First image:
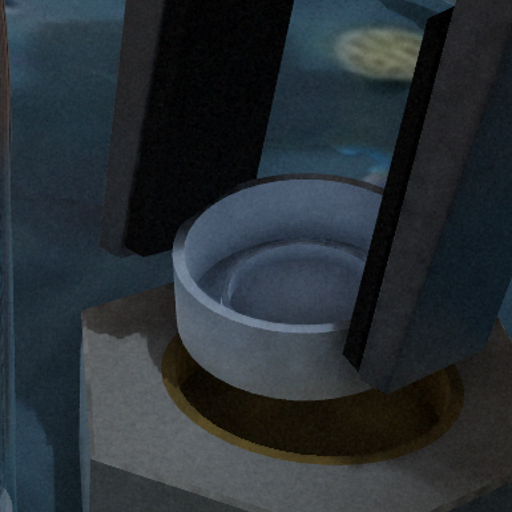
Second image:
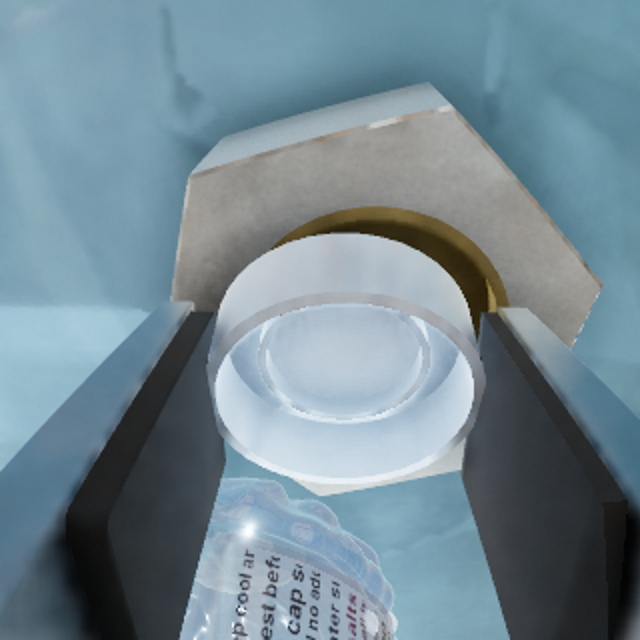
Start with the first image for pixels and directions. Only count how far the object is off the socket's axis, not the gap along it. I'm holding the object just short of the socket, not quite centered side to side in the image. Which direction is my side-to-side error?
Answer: Leftward.

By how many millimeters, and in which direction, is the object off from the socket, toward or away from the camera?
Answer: 5.2 mm away from the camera

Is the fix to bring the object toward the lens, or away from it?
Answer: Toward the lens, 5.2 mm.

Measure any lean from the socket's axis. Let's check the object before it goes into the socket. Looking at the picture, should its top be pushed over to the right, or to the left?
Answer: Right

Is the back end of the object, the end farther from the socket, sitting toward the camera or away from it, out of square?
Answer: Toward the camera

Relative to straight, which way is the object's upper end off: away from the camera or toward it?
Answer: Its upper end is off toward the camera.
